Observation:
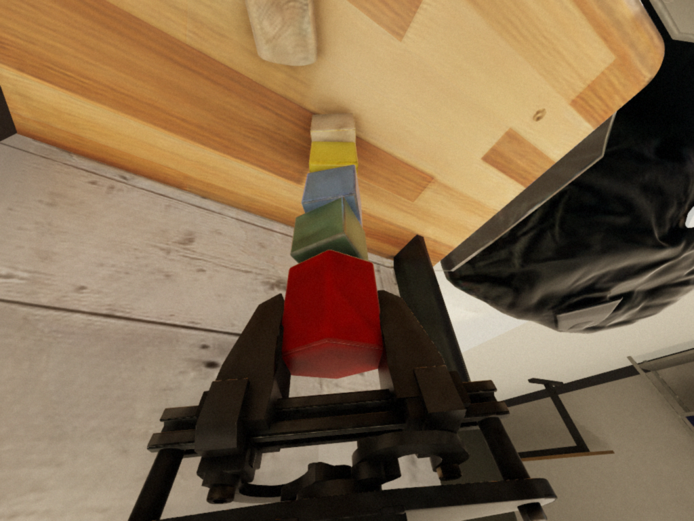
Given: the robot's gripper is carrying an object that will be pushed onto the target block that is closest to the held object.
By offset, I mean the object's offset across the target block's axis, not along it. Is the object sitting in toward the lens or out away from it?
out
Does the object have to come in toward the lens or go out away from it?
in
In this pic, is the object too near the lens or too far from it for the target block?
Too far
